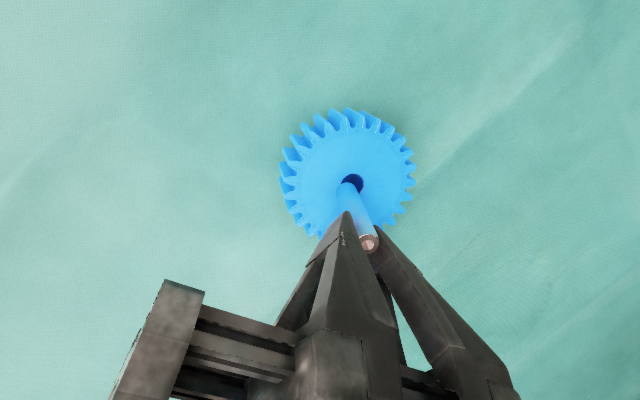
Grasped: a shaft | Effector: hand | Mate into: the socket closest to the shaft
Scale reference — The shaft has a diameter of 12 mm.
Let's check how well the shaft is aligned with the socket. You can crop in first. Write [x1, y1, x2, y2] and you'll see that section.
[300, 150, 400, 250]
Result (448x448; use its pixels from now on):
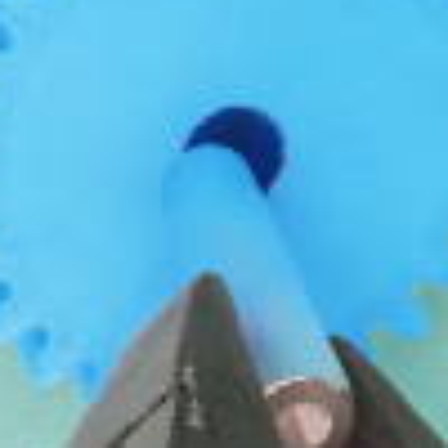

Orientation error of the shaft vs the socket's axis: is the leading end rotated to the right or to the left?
Right

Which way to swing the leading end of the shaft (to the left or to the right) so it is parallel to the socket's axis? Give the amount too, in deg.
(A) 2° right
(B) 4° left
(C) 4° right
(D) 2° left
B

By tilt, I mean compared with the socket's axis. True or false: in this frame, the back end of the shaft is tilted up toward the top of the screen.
False
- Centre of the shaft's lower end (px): (204, 185)
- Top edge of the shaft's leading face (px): (207, 143)
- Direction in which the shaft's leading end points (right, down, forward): [-0.13, -0.50, 0.86]
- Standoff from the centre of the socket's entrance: 6.2 mm
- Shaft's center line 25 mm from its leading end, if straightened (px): (265, 265)
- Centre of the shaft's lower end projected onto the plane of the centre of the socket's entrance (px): (191, 168)
